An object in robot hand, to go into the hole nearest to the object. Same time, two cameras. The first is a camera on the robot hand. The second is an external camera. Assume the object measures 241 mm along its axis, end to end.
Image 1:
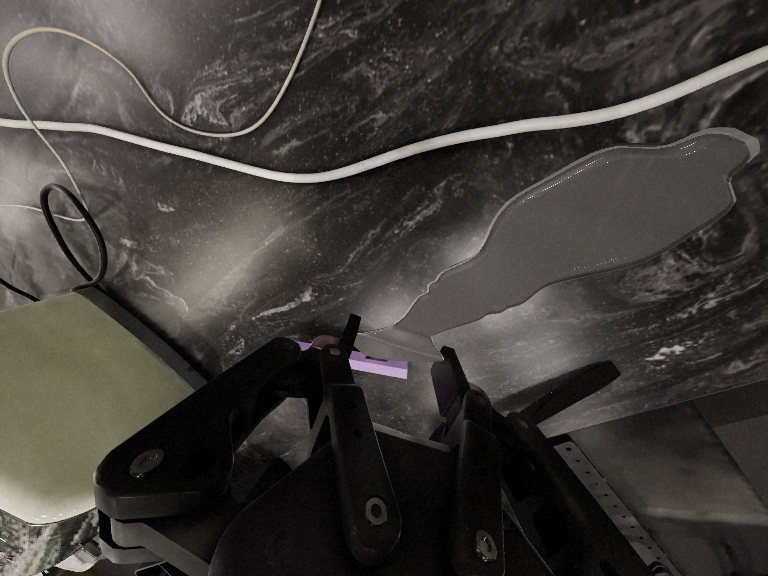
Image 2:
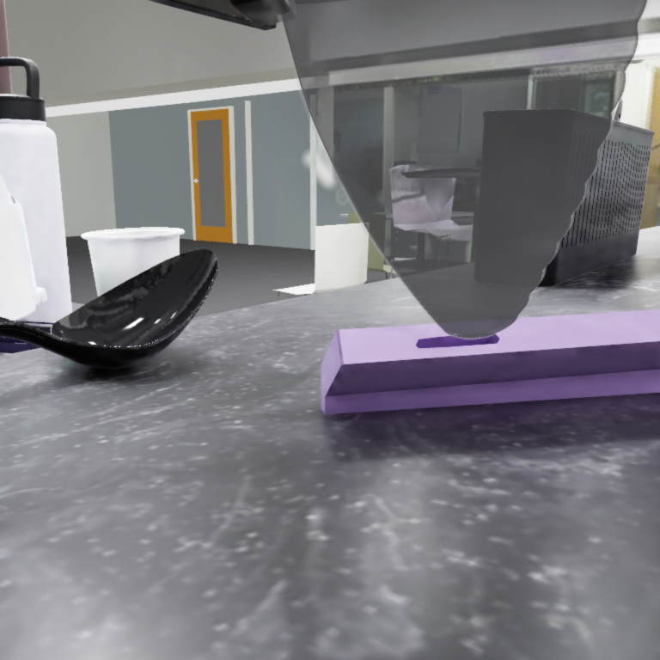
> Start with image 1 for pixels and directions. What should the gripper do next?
Swing the object's back end 12° left and 19° to the far side, pivoting on its leading end. Move the object 4.5 mm right and 2.7 mm to the near side. Then push it straight in.
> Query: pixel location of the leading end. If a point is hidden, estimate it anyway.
[371, 356]
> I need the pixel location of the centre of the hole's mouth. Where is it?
[376, 358]
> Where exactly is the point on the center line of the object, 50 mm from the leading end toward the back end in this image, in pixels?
[381, 349]
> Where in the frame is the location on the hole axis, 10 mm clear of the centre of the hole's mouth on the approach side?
[375, 355]
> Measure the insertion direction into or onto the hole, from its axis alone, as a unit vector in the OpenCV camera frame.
[0.05, 0.62, 0.78]
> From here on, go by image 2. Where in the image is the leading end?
[480, 337]
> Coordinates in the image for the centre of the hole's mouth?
[457, 340]
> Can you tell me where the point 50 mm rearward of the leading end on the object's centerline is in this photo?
[477, 219]
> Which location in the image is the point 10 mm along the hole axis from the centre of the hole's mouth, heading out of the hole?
[470, 327]
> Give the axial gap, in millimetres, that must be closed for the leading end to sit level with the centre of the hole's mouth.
3.2 mm
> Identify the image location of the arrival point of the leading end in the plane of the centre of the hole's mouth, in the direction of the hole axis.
[476, 341]
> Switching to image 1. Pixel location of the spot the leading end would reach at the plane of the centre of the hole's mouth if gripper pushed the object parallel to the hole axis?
[371, 357]
